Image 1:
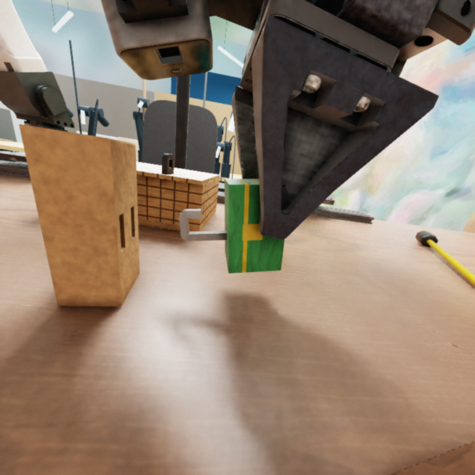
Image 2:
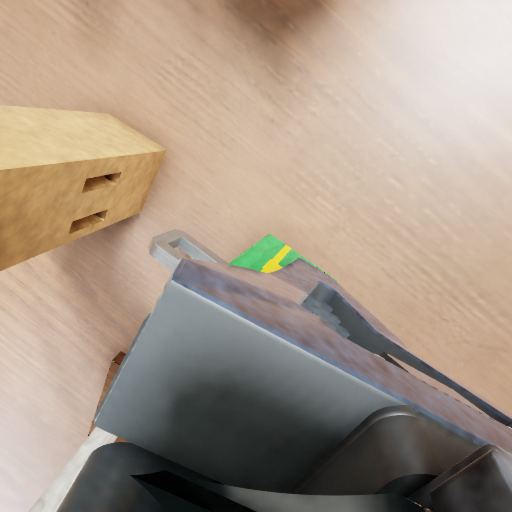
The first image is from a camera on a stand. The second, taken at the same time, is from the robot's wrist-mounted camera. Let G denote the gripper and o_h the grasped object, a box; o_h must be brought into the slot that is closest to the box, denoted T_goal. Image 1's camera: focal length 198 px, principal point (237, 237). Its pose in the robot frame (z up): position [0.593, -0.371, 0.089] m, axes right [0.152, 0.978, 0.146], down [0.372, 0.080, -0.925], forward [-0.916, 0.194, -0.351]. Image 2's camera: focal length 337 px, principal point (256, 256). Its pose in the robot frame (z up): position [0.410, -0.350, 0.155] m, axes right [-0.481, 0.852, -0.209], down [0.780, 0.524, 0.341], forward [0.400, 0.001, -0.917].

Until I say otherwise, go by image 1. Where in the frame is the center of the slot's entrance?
(132, 223)

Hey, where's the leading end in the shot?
(180, 225)

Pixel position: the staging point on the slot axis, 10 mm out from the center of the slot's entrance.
(149, 224)

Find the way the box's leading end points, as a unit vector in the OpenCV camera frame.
[-0.99, 0.03, -0.13]

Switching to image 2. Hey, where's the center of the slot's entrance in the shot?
(102, 181)

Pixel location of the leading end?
(161, 237)

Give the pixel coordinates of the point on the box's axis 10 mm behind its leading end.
(183, 253)

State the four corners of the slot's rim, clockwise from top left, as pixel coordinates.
(86, 178), (121, 171), (117, 184), (81, 193)

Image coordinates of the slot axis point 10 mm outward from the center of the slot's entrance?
(126, 196)

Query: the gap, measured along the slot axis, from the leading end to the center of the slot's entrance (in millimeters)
29 mm

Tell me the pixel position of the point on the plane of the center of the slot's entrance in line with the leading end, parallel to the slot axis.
(93, 195)

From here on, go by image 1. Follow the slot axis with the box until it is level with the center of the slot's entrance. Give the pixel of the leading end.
(129, 221)

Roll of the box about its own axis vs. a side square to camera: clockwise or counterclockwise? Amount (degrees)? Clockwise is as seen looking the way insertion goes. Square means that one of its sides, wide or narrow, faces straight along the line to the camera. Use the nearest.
counterclockwise, 18 degrees

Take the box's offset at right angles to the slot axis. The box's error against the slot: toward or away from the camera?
Toward

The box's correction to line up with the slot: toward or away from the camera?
Away

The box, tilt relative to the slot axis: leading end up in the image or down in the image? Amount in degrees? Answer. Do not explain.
down, 7 degrees

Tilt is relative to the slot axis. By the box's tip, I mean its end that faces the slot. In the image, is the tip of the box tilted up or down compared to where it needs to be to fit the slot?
down

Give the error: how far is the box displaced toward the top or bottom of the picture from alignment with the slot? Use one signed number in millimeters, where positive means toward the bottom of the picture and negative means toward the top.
-1 mm

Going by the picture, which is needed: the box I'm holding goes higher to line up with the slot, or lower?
lower

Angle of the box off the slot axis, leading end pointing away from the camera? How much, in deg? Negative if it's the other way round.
4

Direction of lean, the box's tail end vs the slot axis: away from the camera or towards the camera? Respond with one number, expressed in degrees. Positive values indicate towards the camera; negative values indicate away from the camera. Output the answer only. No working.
4
